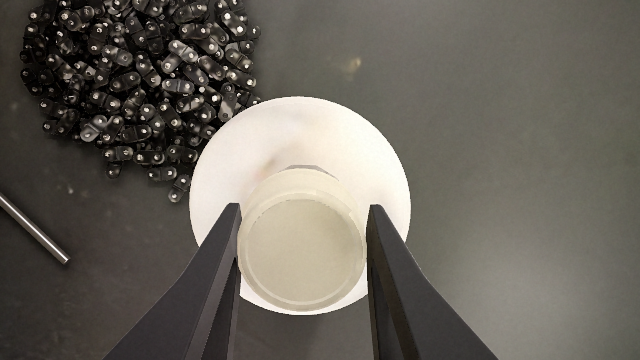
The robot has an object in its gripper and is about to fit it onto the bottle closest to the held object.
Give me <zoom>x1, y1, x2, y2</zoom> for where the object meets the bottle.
<zoom>170, 140, 370, 340</zoom>
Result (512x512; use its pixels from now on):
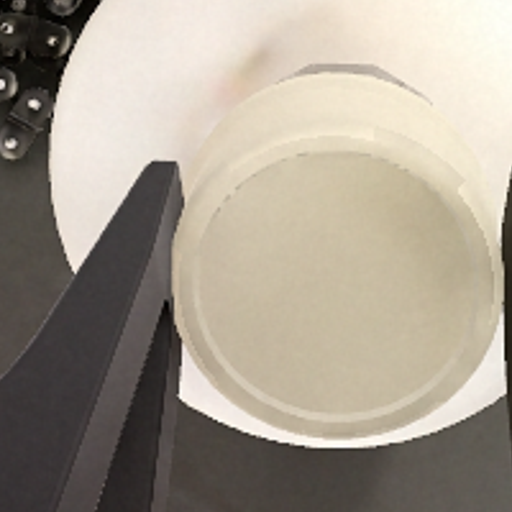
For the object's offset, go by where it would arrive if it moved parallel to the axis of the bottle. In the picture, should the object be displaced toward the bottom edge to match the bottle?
No
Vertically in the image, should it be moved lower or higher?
Higher
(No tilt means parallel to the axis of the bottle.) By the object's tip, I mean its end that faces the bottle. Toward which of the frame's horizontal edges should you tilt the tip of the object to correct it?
Toward the bottom edge
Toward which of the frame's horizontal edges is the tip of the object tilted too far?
Toward the top edge
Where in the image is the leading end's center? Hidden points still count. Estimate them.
(338, 222)
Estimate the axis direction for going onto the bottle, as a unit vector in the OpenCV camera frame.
[-0.03, 0.00, 1.00]
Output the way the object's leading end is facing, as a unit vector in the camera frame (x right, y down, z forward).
[-0.03, -0.19, 0.98]
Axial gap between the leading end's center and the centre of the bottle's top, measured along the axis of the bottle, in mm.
Unclear from nearly end-on: about 0 to 14 mm. A side view would help.
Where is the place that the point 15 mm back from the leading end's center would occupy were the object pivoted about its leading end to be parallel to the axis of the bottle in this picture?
(338, 235)
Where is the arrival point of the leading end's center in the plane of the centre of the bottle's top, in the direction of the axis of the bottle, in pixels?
(339, 218)
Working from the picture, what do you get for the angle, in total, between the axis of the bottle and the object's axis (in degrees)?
11
